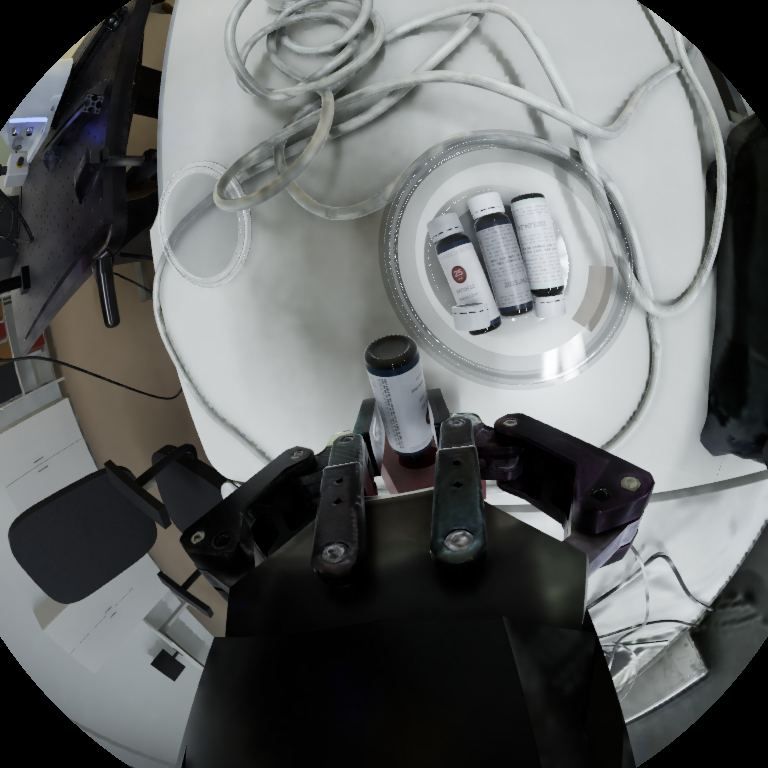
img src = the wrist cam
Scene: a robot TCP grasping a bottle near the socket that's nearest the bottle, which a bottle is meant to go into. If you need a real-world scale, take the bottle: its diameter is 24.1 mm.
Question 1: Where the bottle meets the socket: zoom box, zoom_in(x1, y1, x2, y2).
zoom_in(310, 310, 550, 550)
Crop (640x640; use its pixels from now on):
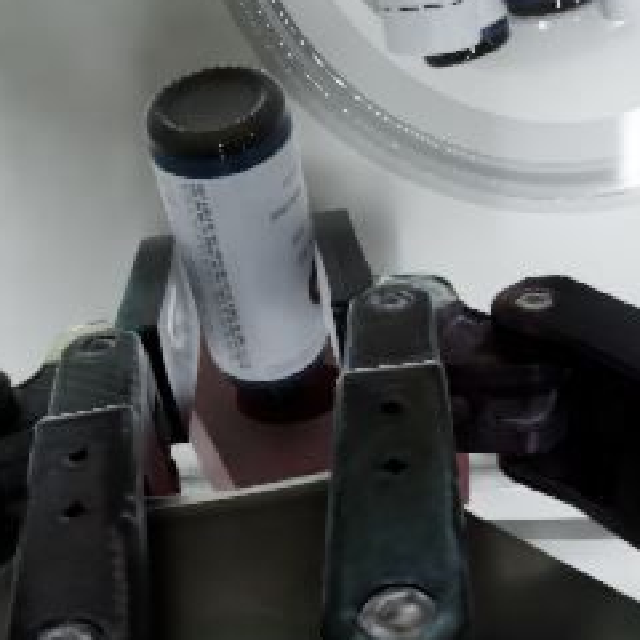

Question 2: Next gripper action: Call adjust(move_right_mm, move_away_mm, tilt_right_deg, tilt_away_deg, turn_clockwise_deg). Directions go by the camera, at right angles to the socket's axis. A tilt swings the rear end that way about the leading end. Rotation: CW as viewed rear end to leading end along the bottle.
adjust(2.6, 0.5, 2, 20, 0)

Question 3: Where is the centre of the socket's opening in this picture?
(292, 391)

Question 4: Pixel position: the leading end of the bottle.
(277, 376)

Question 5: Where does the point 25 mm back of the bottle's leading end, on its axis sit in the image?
(258, 296)

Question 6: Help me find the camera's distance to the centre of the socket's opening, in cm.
18.4 cm

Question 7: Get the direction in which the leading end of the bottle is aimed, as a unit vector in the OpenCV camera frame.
[0.21, 0.76, 0.61]

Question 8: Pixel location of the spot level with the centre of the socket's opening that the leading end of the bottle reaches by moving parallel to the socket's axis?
(280, 394)
